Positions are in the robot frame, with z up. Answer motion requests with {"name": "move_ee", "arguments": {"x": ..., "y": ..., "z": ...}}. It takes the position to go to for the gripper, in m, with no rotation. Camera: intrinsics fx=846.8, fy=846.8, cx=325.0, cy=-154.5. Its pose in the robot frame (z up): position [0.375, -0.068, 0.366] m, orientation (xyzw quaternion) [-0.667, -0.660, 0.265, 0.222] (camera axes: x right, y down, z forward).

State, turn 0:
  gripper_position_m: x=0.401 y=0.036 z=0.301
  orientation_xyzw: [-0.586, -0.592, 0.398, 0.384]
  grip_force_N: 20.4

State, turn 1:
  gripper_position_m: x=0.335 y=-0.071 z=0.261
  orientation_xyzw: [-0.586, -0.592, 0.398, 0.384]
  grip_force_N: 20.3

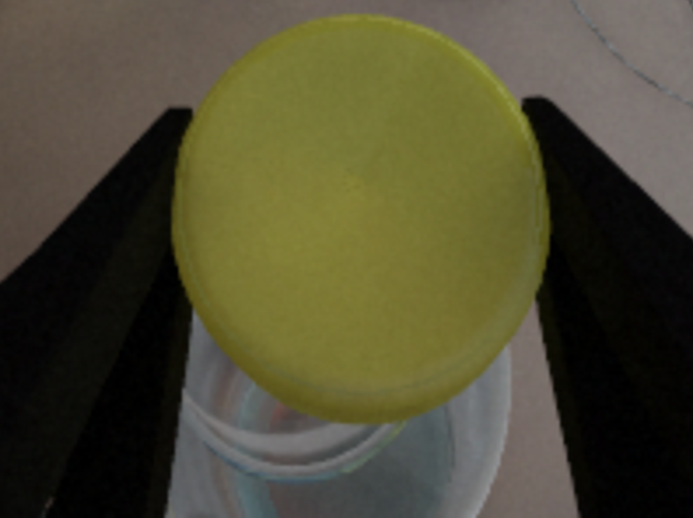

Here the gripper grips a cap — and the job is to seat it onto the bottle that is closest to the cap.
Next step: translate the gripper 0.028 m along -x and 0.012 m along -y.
{"name": "move_ee", "arguments": {"x": 0.307, "y": -0.083, "z": 0.261}}
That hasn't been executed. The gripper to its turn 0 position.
{"name": "move_ee", "arguments": {"x": 0.401, "y": 0.036, "z": 0.301}}
